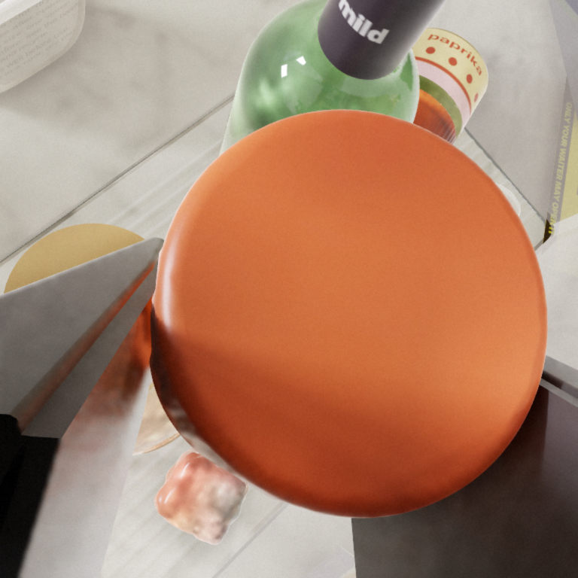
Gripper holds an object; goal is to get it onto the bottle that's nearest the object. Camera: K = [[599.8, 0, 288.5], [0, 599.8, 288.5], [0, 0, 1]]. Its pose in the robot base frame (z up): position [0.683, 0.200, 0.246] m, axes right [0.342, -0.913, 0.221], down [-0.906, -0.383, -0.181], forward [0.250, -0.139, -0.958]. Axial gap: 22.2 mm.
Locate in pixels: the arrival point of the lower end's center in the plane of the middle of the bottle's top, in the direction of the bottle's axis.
x=246, y=360
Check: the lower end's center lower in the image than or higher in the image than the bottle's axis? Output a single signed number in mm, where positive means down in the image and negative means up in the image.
6
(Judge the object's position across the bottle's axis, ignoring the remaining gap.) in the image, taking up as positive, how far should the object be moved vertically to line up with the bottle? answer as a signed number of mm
+6 mm
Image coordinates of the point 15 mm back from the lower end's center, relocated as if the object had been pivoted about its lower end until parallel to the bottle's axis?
x=332, y=321
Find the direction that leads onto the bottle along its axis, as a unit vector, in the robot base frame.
[0.00, 0.00, -1.00]
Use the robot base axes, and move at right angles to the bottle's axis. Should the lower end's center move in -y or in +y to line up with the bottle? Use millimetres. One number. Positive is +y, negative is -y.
20
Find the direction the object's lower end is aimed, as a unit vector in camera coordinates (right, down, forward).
[-0.23, 0.20, 0.95]
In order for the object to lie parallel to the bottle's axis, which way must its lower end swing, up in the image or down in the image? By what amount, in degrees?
1° up
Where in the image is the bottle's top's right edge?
x=180, y=307
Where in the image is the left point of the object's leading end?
x=147, y=340
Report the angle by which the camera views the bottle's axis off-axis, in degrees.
10
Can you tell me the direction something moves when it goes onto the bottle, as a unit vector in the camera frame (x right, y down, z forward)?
[-0.22, 0.18, 0.96]
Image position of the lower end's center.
x=283, y=343
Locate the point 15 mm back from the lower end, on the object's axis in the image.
x=335, y=316
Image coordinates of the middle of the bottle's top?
x=93, y=304
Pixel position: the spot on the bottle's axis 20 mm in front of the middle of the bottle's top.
x=72, y=269
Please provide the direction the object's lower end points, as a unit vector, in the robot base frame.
[-0.03, 0.00, -1.00]
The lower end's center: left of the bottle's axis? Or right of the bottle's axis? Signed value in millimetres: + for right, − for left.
19
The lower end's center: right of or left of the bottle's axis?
Right
